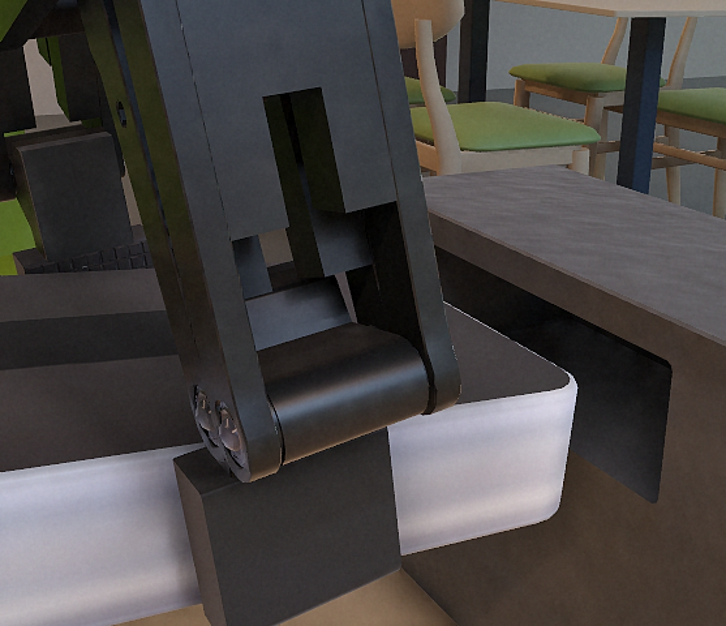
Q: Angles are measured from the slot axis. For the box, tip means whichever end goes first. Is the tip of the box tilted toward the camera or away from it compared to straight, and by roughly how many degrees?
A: Away from the camera, 3°
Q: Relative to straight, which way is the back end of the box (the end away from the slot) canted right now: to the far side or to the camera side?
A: Camera side
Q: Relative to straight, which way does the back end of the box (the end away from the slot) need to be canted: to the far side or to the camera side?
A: Far side
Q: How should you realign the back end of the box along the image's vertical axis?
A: Tilt it down
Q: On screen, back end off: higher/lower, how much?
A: Higher, 5°
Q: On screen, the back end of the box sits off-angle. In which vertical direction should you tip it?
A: Down
